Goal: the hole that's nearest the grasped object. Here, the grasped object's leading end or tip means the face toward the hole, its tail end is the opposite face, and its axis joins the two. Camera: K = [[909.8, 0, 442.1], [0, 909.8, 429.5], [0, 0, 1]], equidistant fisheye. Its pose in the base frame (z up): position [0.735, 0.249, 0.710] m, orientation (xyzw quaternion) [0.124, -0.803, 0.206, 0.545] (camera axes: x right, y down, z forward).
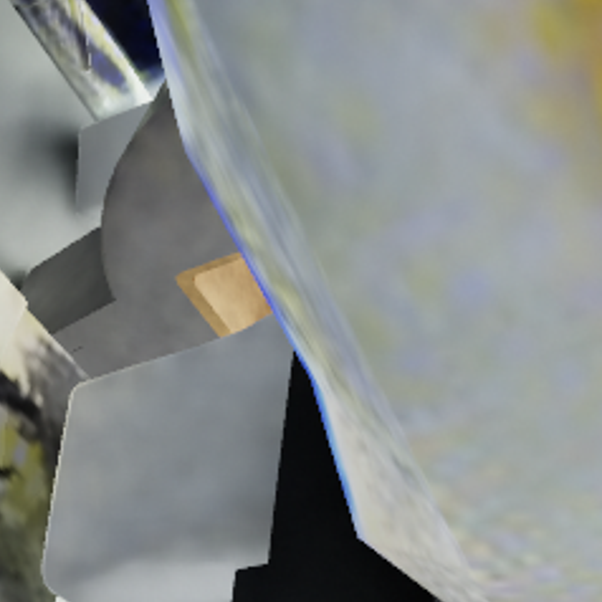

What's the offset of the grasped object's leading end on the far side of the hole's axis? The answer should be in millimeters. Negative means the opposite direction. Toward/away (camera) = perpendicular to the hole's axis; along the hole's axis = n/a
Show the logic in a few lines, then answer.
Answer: Leading end at (267, 377), hole at (362, 291)
Gap along the axis ≈ 30.6 mm
Pushed straight in, it lands at (295, 263)
Its miss has a component of 14.6 px closer to the camera
Scale that way ≈ 3.7 px/mm
Offset = 14.6 / 3.7 = 3.9 mm
=> -3.9
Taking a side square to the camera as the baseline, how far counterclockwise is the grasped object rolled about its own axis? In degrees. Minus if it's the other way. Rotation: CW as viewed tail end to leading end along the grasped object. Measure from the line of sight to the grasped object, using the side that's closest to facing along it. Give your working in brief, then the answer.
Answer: Across its leading end, its midline runs from (122, 428) to (434, 321)
Square to the camera, that would run from (90, 373) to (443, 382)
So it's rolled about 29° counterclockwise
=> 29
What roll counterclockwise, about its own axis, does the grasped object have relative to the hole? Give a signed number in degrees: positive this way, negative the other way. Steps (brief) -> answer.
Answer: Across its leading end, its midline runs from (122, 428) to (434, 321)
Matched to the hole, that would run from (126, 432) to (431, 316)
So it's rolled about 3° clockwise
=> -3
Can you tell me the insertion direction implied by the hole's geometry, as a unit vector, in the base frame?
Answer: [-0.21, -0.98, 0.00]
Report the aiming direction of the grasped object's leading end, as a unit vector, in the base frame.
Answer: [-0.12, -0.98, -0.13]
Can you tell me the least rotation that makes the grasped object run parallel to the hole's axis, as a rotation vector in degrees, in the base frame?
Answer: [-7, 2, -5]
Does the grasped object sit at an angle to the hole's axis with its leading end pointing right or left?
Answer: Left
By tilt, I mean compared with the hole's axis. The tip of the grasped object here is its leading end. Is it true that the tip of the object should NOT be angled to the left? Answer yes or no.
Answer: yes
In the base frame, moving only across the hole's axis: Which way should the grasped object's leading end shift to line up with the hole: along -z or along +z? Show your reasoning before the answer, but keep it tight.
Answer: Move right ≈ 14.2 mm, along [-0.57, 0.12, 0.81]
Move farther from the camera ≈ 4.0 mm, along [-0.79, 0.17, -0.59]
z: 14.2 × 0.81 + 4.0 × -0.59 = 9.1 mm
=> +z
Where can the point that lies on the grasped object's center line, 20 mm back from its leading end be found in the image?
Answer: (265, 471)
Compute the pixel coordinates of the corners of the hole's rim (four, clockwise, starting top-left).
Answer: (188, 276), (481, 182), (540, 310), (269, 380)
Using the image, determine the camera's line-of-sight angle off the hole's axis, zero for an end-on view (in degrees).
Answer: 43
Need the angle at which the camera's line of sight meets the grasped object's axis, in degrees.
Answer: 49
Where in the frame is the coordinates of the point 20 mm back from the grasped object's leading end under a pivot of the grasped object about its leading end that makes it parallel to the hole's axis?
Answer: (245, 469)
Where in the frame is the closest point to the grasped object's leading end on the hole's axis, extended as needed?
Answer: (343, 407)
